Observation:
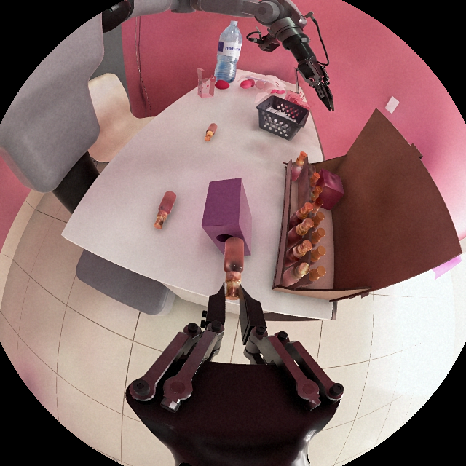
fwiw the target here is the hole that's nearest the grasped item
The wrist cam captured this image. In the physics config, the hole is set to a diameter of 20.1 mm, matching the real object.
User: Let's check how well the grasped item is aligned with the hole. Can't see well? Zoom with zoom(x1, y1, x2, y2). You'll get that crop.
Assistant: zoom(190, 220, 300, 330)
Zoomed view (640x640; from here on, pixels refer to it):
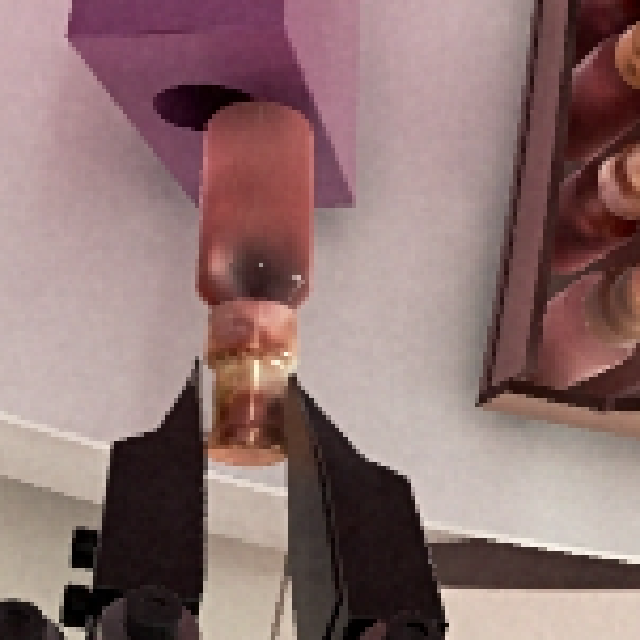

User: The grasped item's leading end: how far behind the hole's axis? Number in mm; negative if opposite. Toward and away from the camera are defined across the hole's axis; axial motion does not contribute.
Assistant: -2.5

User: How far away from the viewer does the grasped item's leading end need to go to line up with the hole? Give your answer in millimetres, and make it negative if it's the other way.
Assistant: 2.5

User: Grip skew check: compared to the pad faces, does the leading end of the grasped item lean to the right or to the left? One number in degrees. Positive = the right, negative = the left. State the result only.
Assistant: -2.9

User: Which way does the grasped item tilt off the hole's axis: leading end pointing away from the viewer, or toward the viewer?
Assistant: Away

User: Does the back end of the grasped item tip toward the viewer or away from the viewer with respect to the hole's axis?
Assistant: Toward

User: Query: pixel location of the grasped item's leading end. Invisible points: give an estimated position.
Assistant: [259, 125]

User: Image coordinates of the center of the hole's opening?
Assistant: [207, 109]

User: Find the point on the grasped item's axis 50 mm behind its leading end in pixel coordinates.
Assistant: [248, 402]

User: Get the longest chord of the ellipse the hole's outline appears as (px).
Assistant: 111 px

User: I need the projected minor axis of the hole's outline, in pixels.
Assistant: 48 px

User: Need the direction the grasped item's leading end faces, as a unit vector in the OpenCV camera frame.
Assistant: [0.04, -0.82, 0.57]

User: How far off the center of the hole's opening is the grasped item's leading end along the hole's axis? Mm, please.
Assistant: 3.6 mm

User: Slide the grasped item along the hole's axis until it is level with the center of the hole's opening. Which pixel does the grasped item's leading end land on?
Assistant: [260, 107]
